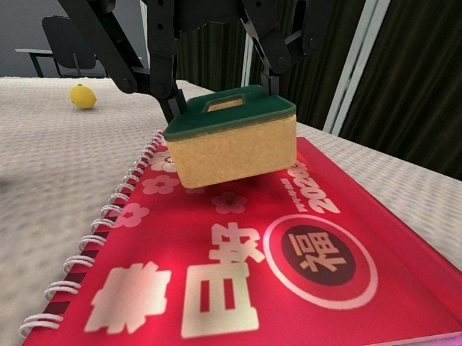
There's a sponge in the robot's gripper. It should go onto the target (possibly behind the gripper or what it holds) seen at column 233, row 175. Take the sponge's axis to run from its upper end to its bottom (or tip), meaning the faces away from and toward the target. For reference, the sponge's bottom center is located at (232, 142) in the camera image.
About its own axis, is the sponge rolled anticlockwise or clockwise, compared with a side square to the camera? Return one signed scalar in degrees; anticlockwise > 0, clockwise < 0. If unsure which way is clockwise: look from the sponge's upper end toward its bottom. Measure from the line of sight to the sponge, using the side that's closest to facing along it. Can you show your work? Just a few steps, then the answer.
Across its bottom, its midline runs from (191, 151) to (274, 134)
Square to the camera, that would run from (191, 151) to (274, 134)
So it's rolled about 0°
Answer: 0
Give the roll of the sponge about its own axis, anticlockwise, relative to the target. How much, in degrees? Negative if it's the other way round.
-2
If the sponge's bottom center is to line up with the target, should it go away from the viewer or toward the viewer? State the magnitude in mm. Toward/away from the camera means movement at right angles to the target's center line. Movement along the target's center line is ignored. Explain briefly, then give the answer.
Bottom at (232, 142), target at (233, 175)
Gap along the axis ≈ 19.0 mm
Pushed straight on, it lands at (231, 163)
Its miss has a component of 12.0 px away from the viewer
Scale that way ≈ 0.61 px/mm
Offset = 12.0 / 0.61 = 19.7 mm
Answer: 19.7 mm toward
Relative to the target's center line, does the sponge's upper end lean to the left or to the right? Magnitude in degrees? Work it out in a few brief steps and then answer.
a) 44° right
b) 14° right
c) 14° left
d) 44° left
Bottom at (232, 142)
30 mm back along its center line: (225, 105)
If it were straight, that would be at (235, 104)
The difference has a component of 10.2 px to the left
At about 1.37 px/mm, that's 10.2 / 1.37 = 7.4 mm
Its upper end leans asin(7.4 / 30) = 14° that way, so its bottom points to the right
Answer: c
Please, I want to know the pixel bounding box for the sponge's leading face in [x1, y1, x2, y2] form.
[180, 117, 302, 192]
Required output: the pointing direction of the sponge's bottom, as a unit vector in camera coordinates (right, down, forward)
[0.18, 0.84, 0.51]
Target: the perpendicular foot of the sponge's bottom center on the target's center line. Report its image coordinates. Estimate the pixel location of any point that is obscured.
(235, 153)
